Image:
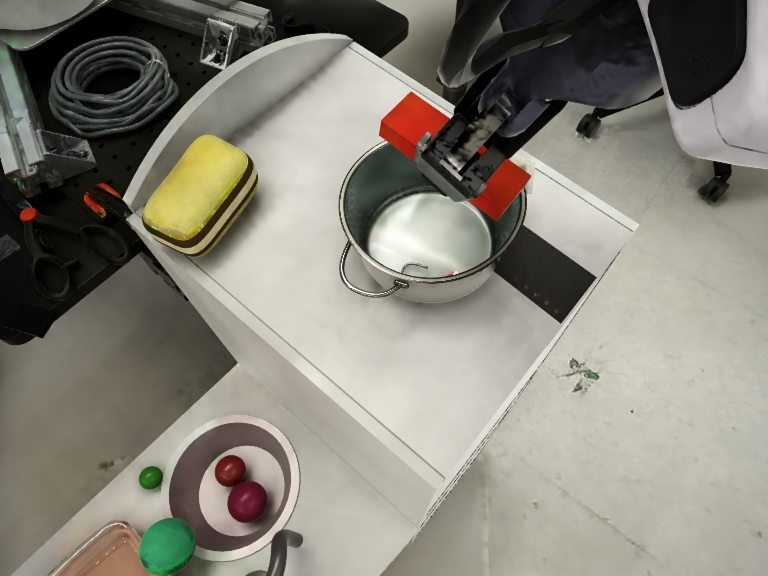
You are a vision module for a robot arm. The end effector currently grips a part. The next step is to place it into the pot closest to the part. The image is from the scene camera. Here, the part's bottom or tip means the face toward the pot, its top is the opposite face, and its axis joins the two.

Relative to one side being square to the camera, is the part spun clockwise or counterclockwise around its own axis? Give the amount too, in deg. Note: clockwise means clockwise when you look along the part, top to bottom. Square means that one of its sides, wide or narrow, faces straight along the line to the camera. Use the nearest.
16 degrees clockwise
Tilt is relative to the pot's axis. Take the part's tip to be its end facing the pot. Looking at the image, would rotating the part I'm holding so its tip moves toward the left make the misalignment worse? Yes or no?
Yes
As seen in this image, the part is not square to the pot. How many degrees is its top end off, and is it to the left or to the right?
9 degrees, to the right
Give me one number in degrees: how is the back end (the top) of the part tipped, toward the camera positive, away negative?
+6°
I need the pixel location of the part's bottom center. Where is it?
(450, 162)
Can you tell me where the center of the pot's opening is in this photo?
(432, 200)
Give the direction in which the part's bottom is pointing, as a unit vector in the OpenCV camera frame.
[-0.12, 0.35, 0.93]
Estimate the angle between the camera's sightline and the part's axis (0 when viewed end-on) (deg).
36
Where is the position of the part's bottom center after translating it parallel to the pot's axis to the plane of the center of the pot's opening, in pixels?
(446, 199)
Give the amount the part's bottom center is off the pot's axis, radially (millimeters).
9
